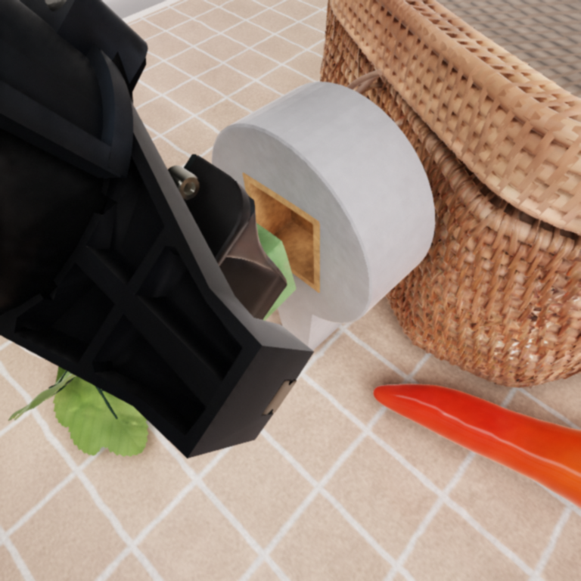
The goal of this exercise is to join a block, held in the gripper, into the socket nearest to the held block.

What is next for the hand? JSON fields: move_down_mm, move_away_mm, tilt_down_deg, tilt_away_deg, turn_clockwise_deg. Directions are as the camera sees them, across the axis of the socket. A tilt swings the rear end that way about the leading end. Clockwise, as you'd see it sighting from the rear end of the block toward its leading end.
{"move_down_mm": 1.7, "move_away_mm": 1.4, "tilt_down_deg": -7, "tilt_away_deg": -7, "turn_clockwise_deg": 0}
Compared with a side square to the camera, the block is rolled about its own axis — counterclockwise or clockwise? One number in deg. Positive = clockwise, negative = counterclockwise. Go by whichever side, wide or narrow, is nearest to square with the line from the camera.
-35.6
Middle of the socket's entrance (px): (282, 235)
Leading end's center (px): (261, 245)
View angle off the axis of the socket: 63.8°
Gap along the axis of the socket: 10.9 mm
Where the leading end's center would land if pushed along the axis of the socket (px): (281, 230)
